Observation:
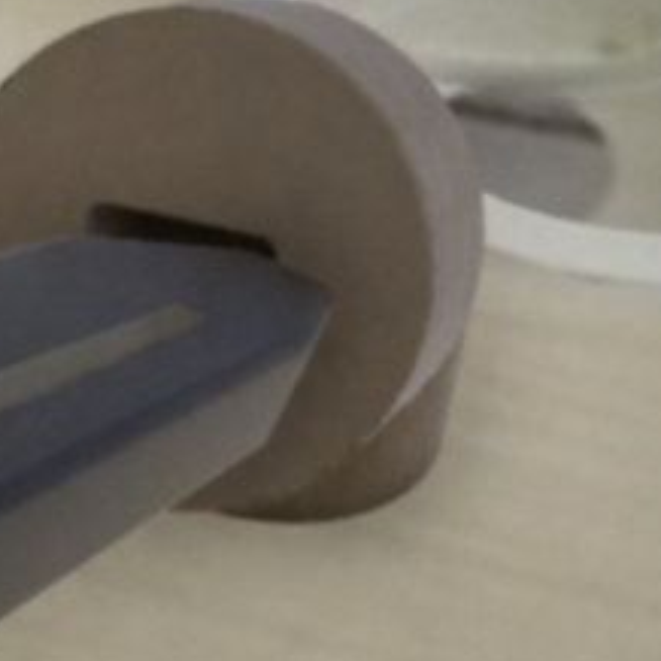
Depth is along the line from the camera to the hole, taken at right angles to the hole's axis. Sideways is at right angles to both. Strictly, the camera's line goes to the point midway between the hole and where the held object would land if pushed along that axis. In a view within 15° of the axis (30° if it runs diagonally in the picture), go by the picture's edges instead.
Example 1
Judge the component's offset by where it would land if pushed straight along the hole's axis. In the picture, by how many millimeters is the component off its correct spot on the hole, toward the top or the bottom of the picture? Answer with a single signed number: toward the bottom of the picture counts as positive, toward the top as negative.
+5.5 mm
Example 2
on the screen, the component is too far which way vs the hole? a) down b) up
a
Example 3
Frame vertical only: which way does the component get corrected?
Toward the top
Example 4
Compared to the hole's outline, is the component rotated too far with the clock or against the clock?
with
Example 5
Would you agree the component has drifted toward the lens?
Yes
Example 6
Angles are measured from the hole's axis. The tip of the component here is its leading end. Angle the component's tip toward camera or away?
away
